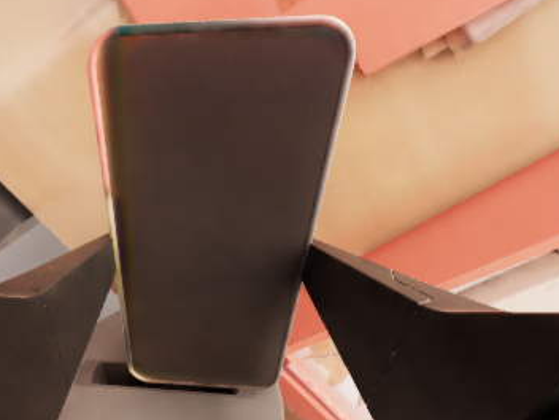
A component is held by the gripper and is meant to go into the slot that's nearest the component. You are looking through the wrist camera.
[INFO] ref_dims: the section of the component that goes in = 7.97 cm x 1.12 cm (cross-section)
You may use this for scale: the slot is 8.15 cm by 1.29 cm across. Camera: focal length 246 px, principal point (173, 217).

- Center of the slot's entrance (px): (163, 377)
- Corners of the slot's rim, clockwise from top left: (98, 361), (235, 371), (239, 395), (89, 383)
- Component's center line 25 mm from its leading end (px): (202, 346)
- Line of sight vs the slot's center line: 33°
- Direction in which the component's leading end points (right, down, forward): [0.02, 0.92, 0.40]
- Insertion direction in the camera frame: [0.03, 0.91, 0.41]
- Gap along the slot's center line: 0.04 cm
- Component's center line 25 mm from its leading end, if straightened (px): (202, 347)
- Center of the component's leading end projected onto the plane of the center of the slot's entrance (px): (201, 378)
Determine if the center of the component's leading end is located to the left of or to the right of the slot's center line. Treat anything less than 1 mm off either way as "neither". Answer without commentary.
Right
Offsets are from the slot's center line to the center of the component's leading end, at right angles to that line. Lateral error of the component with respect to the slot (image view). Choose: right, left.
Right
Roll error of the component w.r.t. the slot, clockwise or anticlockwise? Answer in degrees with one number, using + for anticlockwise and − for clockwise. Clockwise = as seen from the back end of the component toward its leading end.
1
